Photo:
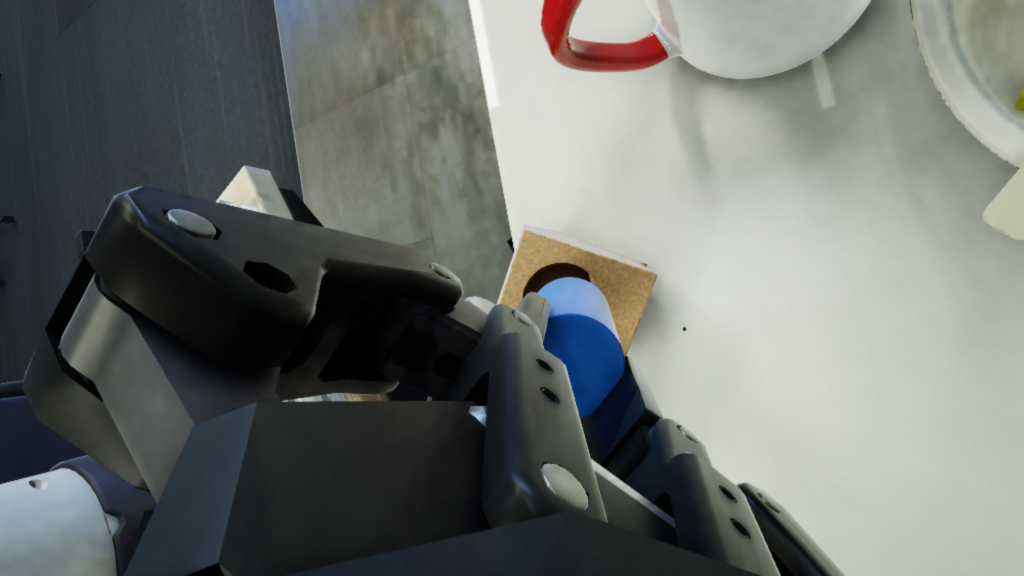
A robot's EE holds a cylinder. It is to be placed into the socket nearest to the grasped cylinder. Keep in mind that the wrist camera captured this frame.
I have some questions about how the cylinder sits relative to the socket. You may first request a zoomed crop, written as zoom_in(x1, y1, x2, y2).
zoom_in(460, 210, 610, 360)
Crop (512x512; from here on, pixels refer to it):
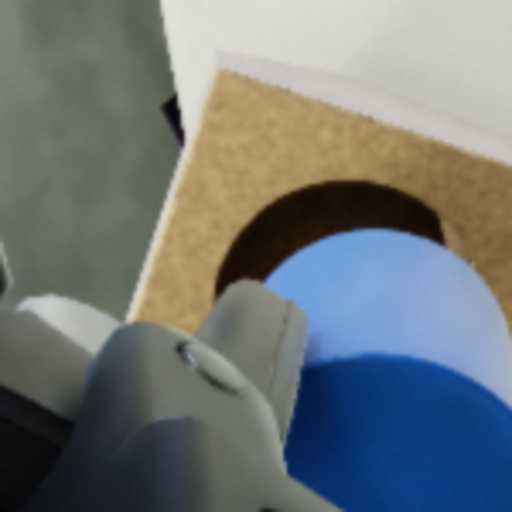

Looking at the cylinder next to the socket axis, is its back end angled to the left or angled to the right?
Left

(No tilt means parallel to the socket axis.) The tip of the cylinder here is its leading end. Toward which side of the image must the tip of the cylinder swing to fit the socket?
Left

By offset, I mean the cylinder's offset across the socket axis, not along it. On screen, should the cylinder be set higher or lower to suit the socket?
higher

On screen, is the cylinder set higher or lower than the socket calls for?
lower
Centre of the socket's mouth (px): (345, 309)
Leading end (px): (373, 361)
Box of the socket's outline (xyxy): [212, 179, 478, 436]
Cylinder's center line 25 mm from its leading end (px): (374, 423)
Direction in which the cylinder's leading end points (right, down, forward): [0.10, -0.19, 0.98]

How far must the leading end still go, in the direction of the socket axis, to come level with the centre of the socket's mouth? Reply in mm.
Hard to tell from nearly end-on: about 12 to 34 mm. A look from the side would settle it.
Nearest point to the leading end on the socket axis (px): (356, 338)
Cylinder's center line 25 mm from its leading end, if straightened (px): (396, 421)
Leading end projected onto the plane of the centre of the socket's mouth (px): (361, 331)
